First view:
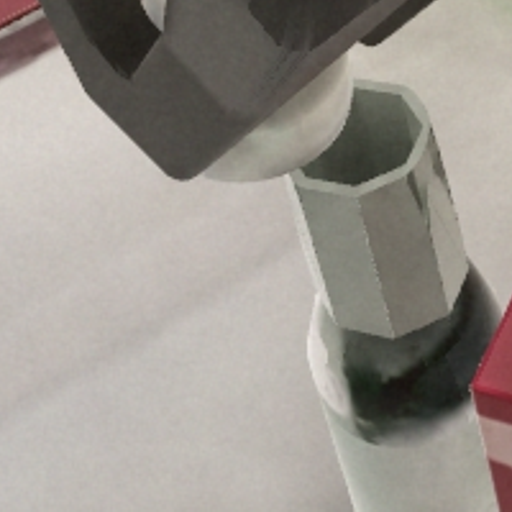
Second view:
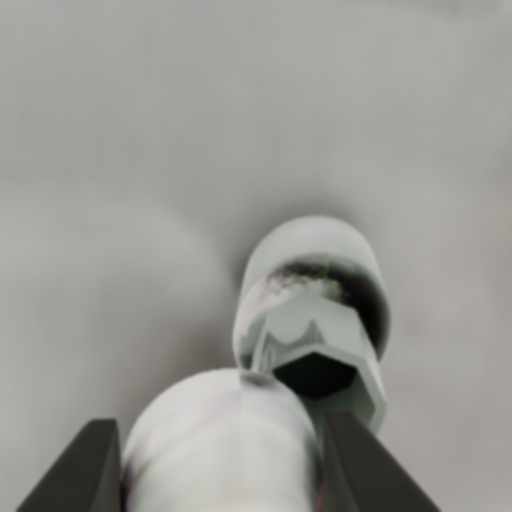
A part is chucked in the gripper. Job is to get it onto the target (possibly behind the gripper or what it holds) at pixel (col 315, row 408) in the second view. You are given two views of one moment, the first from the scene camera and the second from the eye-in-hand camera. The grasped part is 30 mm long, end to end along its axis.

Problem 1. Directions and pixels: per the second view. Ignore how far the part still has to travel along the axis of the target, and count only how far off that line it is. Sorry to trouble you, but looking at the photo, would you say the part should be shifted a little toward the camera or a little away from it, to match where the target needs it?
toward
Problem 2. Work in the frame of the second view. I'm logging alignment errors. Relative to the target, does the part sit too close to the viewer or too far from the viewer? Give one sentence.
It sits too far from the viewer.
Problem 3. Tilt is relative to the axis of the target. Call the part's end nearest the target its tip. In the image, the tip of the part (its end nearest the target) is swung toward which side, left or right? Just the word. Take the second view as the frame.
left
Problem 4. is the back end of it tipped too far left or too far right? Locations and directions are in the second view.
right
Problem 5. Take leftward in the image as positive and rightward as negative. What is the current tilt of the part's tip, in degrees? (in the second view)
6°
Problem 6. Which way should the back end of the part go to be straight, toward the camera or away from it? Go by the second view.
Toward the camera, by 4°.
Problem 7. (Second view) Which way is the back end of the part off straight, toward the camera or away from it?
Away from the camera, by 4°.
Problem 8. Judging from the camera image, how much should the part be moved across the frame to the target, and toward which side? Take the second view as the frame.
11.0 mm toward the right
